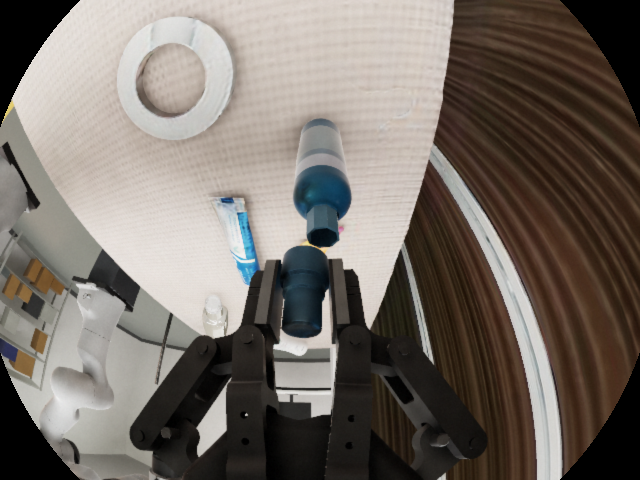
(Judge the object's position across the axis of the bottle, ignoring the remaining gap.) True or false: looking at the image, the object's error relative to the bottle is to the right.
False
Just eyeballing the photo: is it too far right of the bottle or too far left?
It's too far left.
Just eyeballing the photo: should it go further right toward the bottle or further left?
It should go further right.
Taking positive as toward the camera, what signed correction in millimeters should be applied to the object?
+5.3 mm
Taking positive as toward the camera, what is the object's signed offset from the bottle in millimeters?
-5.3 mm
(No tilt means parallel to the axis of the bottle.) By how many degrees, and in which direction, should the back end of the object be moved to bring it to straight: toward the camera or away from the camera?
7°, away from the camera
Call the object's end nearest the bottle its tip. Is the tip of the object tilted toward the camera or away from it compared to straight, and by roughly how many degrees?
Away from the camera, 7°
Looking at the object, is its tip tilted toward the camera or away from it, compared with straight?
away
